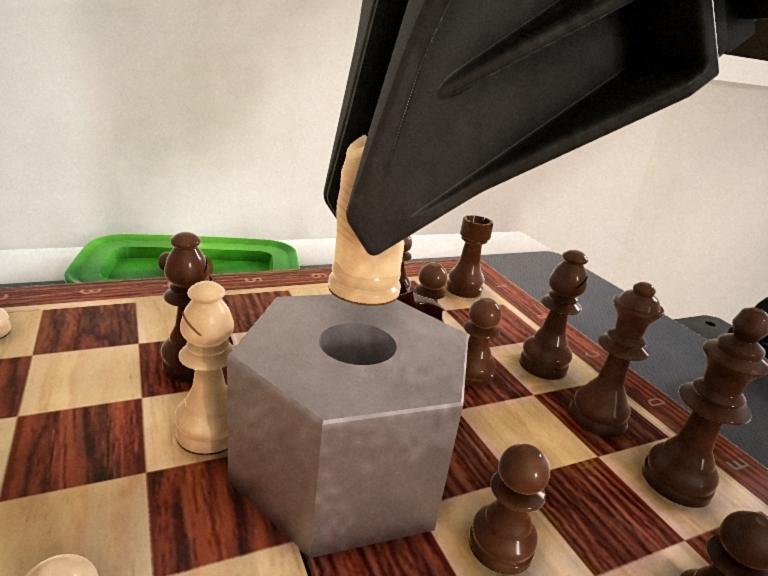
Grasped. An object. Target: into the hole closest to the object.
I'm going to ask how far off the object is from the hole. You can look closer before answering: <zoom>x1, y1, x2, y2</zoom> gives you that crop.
<zoom>270, 200, 470, 400</zoom>
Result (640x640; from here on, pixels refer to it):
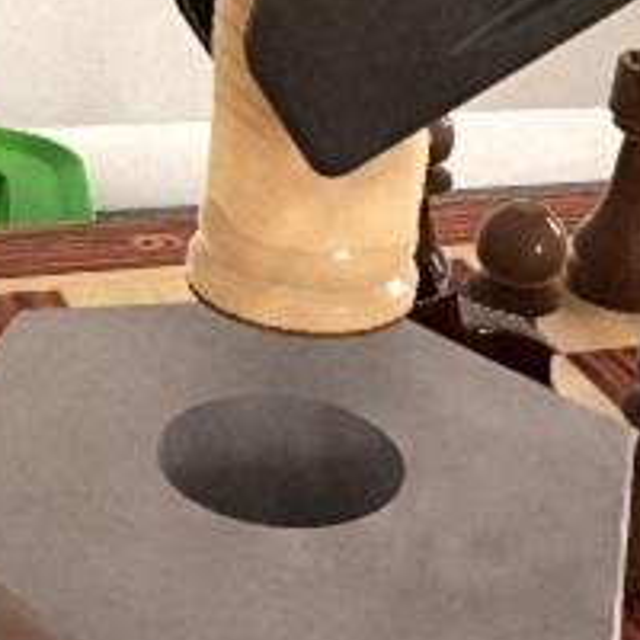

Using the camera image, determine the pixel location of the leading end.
(300, 287)

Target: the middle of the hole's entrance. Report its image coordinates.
(281, 457)

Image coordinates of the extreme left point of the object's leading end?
(186, 272)

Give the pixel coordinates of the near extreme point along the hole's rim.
(273, 527)

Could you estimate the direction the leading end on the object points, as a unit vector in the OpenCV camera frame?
[-0.13, 0.91, 0.40]

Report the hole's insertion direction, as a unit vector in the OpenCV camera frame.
[-0.12, 0.89, 0.43]

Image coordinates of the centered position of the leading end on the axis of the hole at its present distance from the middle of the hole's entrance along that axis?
(293, 354)

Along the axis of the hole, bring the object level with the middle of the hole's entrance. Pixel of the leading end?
(289, 383)

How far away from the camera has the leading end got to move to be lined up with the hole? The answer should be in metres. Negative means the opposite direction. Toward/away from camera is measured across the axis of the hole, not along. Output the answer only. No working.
-0.0112

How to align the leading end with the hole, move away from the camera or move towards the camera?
Towards

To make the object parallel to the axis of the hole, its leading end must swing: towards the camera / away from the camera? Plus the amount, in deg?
2° away

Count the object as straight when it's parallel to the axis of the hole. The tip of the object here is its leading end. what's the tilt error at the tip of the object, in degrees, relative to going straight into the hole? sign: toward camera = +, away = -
+2°
